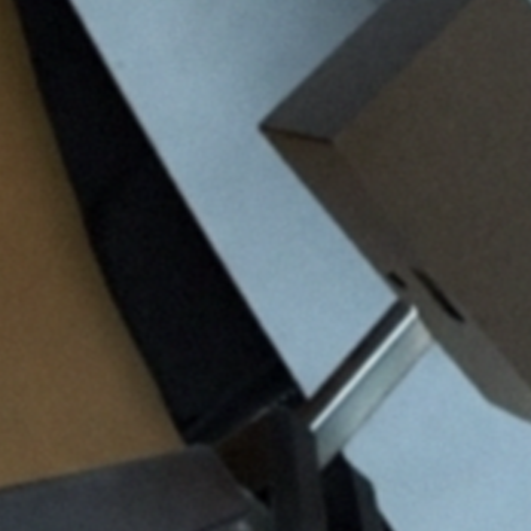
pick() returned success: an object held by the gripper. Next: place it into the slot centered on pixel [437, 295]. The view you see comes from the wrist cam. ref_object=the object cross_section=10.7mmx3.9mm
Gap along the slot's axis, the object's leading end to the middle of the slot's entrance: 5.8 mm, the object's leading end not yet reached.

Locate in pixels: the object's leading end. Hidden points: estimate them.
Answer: (418, 317)

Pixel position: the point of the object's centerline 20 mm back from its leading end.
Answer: (334, 413)

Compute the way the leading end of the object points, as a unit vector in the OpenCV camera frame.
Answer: [0.63, -0.67, 0.39]

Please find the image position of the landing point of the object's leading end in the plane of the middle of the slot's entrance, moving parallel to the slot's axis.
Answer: (443, 290)

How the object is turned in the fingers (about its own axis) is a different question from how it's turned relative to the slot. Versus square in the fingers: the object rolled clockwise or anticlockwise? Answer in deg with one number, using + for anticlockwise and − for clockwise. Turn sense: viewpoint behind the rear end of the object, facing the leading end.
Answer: -26

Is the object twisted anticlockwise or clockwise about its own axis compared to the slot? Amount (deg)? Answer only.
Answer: clockwise, 21°

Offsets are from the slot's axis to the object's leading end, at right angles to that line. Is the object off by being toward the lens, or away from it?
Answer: Toward the lens, 4.8 mm.

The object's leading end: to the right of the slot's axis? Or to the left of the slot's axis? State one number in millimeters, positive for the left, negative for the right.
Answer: -0.2

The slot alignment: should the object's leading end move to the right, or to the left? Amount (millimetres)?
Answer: left, 0.2 mm

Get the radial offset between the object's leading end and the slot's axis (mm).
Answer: 4.8 mm
